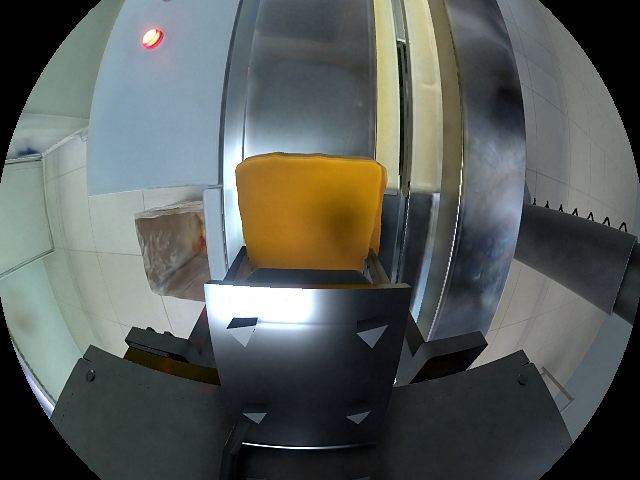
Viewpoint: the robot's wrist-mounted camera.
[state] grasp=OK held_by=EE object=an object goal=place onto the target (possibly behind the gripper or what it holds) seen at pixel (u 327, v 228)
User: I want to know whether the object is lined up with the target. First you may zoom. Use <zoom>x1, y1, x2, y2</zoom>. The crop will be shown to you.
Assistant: <zoom>170, 60, 450, 340</zoom>
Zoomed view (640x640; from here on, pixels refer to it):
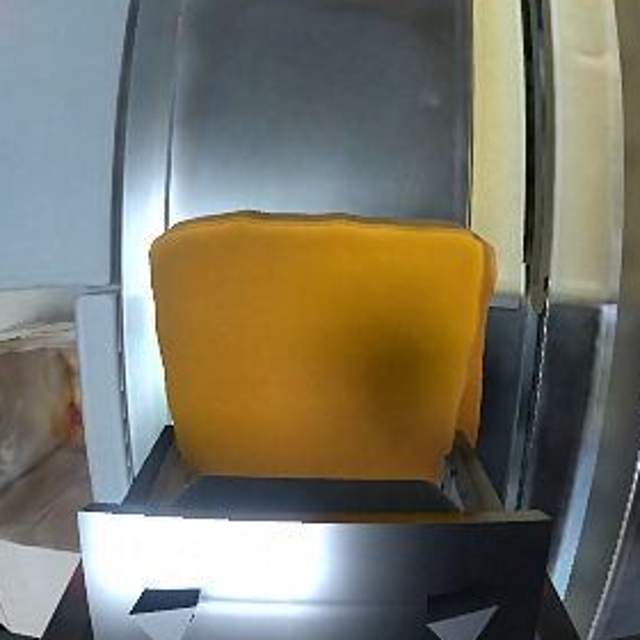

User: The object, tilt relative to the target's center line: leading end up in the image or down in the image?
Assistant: Up

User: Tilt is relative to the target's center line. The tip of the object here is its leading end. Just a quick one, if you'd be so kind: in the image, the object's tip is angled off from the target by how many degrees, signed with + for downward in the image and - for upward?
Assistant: -15°

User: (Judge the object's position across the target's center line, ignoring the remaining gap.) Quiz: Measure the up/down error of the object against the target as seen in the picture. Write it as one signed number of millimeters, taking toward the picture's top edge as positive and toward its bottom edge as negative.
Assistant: +6.2 mm

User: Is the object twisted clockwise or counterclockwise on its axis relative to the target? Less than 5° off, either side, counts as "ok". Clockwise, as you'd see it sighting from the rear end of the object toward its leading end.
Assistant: ok

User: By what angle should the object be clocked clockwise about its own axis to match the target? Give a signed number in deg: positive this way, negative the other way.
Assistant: 1

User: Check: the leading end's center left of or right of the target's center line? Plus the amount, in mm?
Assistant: Left, 12.5 mm

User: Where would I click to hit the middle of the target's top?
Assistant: (358, 385)

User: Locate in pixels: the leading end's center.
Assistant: (313, 380)

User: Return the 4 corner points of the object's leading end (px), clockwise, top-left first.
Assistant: (166, 209), (474, 222), (424, 509), (192, 502)

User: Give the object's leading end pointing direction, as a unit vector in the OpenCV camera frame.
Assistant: [-0.04, -0.51, 0.86]

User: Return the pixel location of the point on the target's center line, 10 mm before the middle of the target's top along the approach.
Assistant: (361, 393)

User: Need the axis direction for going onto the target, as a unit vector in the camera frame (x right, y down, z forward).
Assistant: [-0.03, -0.27, 0.96]

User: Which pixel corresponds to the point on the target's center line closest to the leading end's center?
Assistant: (364, 404)

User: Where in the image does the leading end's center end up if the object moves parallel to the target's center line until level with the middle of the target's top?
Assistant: (314, 364)

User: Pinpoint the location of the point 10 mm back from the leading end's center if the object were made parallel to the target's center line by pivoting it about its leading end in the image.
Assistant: (312, 389)
